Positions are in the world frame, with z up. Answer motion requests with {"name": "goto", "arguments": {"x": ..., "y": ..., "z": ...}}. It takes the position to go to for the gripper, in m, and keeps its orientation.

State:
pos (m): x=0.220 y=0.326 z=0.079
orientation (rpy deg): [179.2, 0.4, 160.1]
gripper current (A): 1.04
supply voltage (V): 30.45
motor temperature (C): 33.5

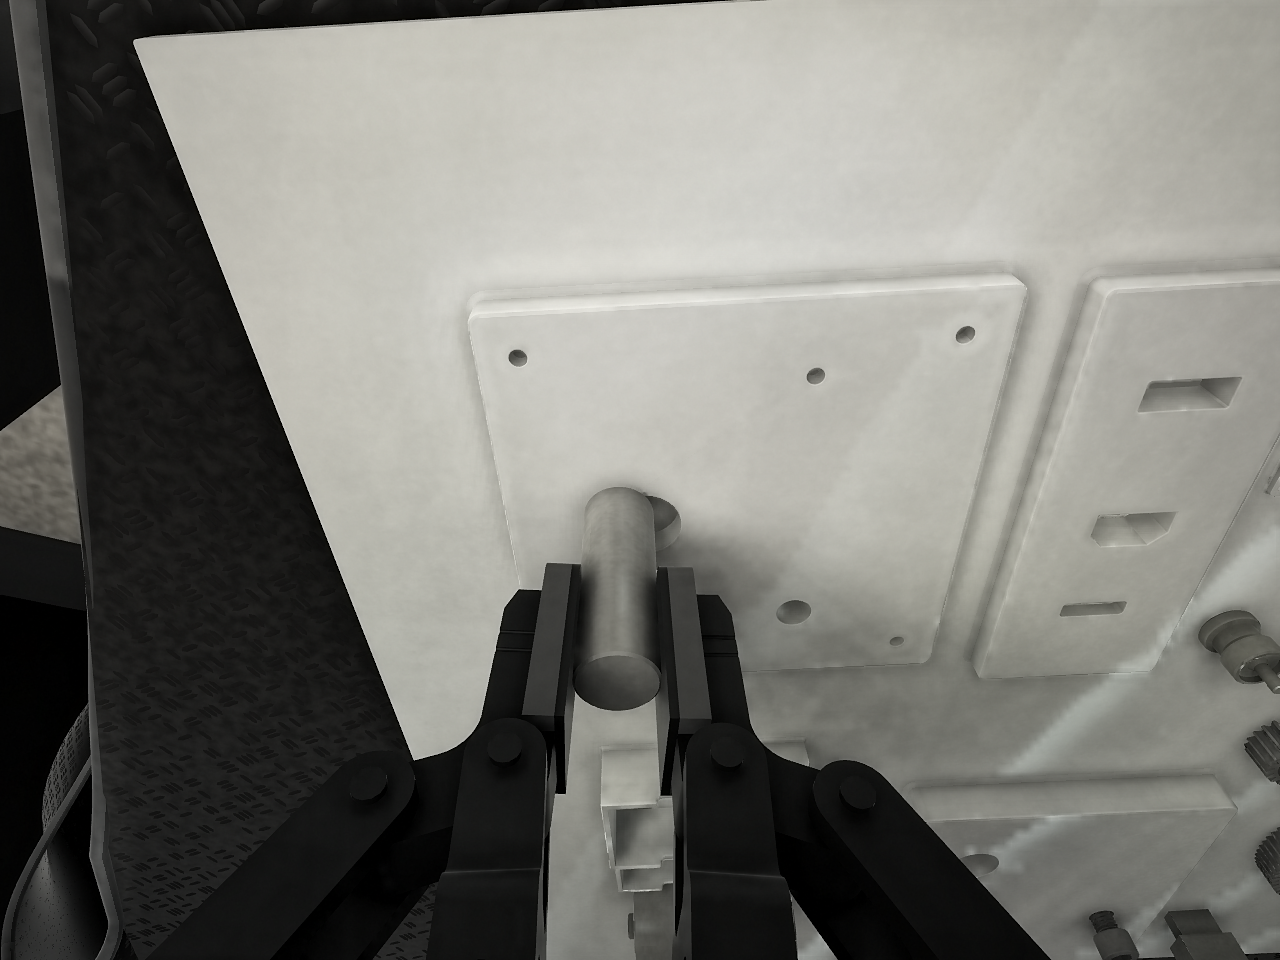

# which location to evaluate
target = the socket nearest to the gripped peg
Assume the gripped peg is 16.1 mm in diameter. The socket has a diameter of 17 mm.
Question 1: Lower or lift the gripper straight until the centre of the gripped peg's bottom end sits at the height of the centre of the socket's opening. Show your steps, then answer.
Now at x=0.220 y=0.326 z=0.079
Move by x=0.000 y=0.000 z=-0.001
x: 0.220 + 0.000 = 0.220
y: 0.326 + 0.000 = 0.326
z: 0.079 - 0.001 = 0.078
Answer: {"name": "goto", "arguments": {"x": 0.220, "y": 0.326, "z": 0.078}}
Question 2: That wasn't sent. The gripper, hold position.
{"name": "goto", "arguments": {"x": 0.220, "y": 0.326, "z": 0.079}}
